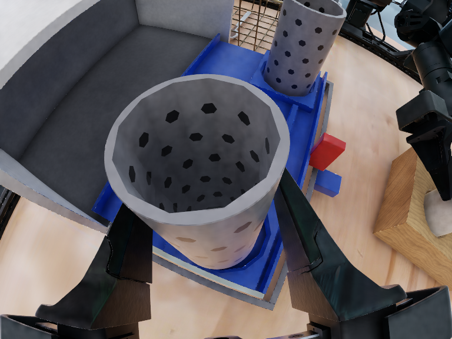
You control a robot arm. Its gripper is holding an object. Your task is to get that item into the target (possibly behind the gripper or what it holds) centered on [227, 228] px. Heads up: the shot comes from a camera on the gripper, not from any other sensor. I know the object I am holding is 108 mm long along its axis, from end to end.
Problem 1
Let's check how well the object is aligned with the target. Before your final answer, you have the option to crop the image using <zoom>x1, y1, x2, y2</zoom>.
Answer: <zoom>100, 80, 310, 290</zoom>
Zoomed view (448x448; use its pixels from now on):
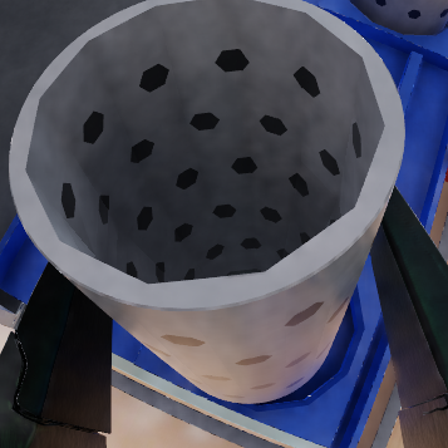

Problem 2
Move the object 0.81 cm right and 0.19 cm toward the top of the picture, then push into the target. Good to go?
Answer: Not yet. Swing the object's top 6 degrees right and 6 degrees toward the bottom of the picture, pivoting on its bottom. Then make that move, and guide it straight in.
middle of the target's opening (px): [271, 316]
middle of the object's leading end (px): [248, 318]
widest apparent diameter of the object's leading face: 170 px
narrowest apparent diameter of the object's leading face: 161 px
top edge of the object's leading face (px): [250, 240]
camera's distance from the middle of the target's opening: 17.4 cm
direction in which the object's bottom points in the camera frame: [0.03, 0.51, 0.86]
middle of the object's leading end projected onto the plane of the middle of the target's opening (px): [248, 321]
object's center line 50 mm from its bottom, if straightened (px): [256, 286]
